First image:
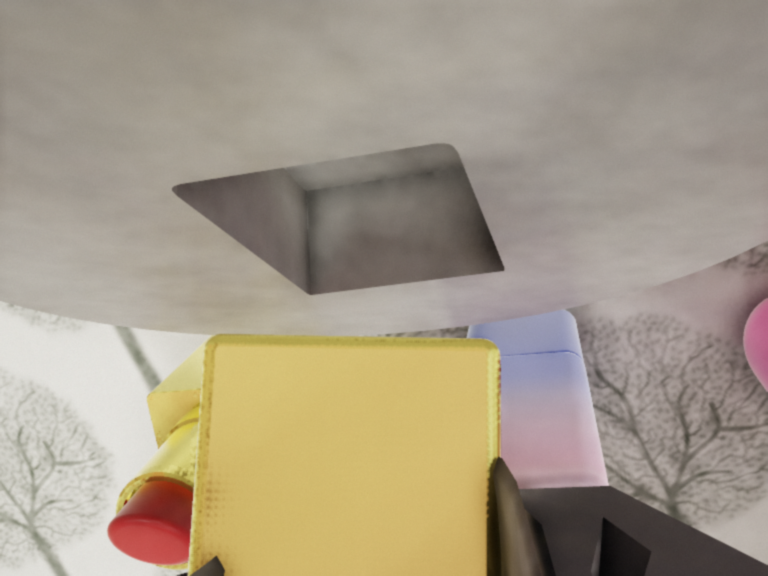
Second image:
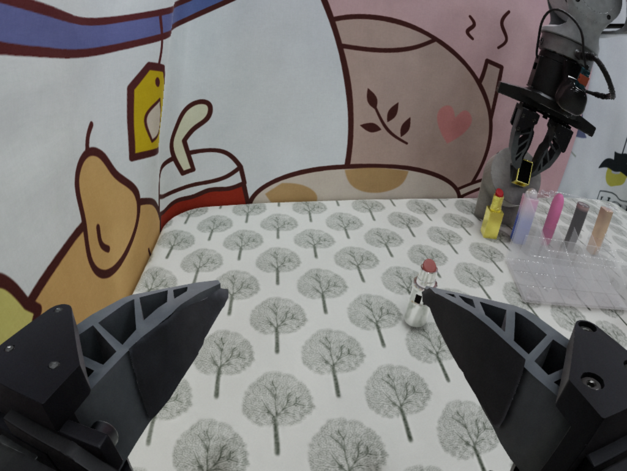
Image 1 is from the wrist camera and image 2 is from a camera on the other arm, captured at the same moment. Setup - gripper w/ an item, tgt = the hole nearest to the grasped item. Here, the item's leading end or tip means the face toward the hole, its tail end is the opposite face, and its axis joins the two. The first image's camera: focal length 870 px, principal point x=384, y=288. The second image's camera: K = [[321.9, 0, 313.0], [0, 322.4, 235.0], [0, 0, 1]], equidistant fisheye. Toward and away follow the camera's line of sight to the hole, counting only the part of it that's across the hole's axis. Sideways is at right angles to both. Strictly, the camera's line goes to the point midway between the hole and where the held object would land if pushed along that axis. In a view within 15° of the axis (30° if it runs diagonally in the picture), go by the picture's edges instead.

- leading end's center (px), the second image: x=519, y=173
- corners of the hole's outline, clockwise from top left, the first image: x=164, y=186, x=453, y=140, x=505, y=270, x=309, y=295
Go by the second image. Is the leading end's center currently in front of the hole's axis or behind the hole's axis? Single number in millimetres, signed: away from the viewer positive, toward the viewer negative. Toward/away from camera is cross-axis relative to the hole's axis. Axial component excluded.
-0.6
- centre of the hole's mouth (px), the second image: x=516, y=175
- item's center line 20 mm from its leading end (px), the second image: x=524, y=171
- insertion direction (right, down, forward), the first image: [-0.06, -0.96, 0.27]
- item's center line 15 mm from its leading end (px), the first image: x=358, y=538
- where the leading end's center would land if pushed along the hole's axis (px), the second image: x=516, y=175
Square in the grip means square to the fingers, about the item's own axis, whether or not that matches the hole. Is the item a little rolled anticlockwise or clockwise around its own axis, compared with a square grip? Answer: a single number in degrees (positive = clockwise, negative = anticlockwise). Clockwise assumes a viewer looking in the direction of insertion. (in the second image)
-2.3
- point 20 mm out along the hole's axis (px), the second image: x=522, y=172
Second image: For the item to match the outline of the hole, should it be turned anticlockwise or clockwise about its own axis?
anticlockwise
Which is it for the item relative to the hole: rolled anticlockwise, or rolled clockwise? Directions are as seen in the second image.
clockwise
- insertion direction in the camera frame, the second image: [0.18, 0.00, 0.98]
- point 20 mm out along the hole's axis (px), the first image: x=377, y=453
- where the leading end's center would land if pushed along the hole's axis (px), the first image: x=356, y=236
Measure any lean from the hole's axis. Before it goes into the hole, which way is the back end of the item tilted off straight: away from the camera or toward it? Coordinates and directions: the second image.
The back end is tilted 5.5° toward the camera.
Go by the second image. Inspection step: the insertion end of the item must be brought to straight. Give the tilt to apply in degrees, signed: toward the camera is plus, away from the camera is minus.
5.5°
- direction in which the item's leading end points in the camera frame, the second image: [0.27, -0.02, 0.96]
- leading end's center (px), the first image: x=363, y=364
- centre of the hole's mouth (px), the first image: x=364, y=236
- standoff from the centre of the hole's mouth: 12.1 mm
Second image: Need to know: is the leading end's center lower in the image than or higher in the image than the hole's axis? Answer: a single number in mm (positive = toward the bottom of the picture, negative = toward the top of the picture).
-0.5
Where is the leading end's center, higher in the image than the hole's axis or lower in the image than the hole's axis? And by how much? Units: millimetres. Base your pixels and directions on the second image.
higher, 0.5 mm
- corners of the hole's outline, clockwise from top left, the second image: x=510, y=162, x=523, y=164, x=523, y=188, x=510, y=186
